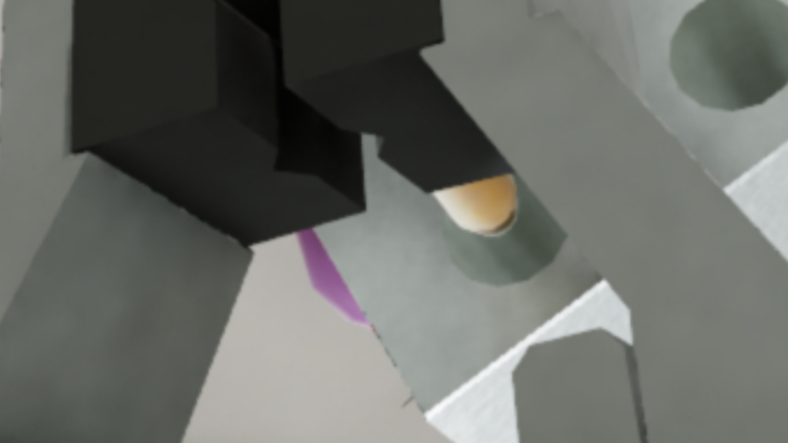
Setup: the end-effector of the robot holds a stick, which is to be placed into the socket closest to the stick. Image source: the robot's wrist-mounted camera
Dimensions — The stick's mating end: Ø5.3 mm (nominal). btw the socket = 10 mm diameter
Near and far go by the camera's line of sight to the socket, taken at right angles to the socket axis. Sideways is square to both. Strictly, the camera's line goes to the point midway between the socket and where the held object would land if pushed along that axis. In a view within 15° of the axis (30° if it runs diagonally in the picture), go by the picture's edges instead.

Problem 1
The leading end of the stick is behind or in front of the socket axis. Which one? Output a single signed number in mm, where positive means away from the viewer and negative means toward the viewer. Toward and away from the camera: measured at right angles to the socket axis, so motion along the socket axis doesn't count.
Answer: 0
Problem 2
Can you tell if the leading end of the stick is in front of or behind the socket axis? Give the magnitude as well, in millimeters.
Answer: 0 mm
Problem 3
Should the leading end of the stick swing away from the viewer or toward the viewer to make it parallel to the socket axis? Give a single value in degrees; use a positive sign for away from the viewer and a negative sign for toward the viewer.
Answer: 11
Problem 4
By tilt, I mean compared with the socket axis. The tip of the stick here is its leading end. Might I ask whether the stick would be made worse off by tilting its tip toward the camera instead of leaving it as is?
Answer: Yes
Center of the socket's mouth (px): (506, 221)
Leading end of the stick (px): (496, 217)
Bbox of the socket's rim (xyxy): [443, 158, 570, 285]
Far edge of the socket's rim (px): (467, 178)
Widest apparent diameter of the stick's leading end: 62 px
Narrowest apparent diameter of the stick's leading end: 45 px
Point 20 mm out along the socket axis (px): (397, 100)
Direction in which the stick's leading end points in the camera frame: [0.42, 0.64, 0.64]
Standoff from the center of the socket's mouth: 2 mm
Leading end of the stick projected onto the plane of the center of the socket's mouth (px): (506, 227)
